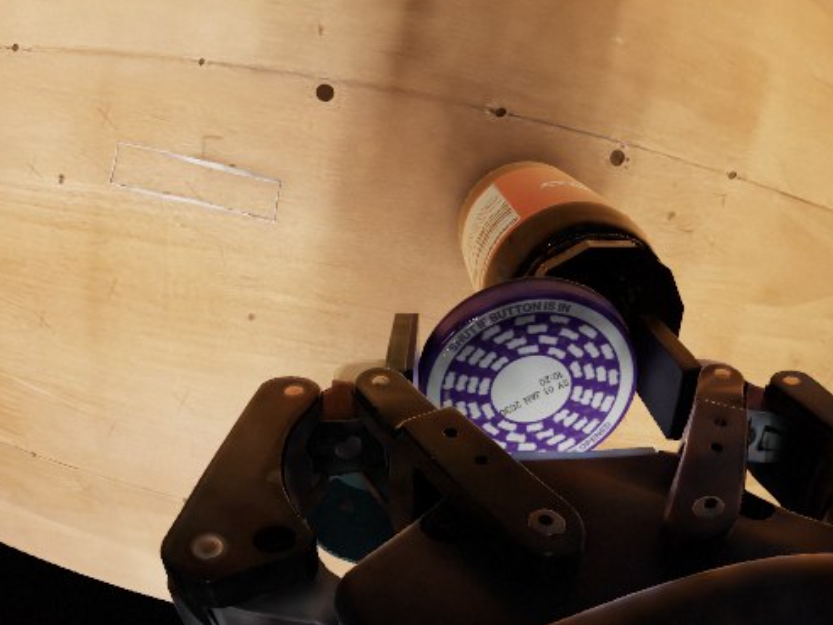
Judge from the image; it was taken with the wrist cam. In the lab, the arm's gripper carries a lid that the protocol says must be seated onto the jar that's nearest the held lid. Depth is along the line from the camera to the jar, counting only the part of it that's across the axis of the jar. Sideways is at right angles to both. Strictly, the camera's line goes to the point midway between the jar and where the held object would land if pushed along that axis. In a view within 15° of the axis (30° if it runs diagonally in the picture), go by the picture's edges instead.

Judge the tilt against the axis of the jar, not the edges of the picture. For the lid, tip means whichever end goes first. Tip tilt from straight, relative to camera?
1.5° toward the camera.

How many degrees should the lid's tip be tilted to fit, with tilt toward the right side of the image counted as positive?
-3.5°

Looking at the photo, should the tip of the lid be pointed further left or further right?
It should be pointed further left.
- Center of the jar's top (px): (602, 332)
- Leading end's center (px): (527, 376)
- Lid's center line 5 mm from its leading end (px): (530, 386)
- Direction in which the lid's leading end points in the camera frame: [0.02, -0.37, 0.93]
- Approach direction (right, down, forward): [-0.02, -0.32, 0.95]
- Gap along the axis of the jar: 12.6 mm
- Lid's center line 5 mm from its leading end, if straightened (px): (531, 385)
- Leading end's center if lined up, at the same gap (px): (615, 350)
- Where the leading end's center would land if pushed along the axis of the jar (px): (519, 356)
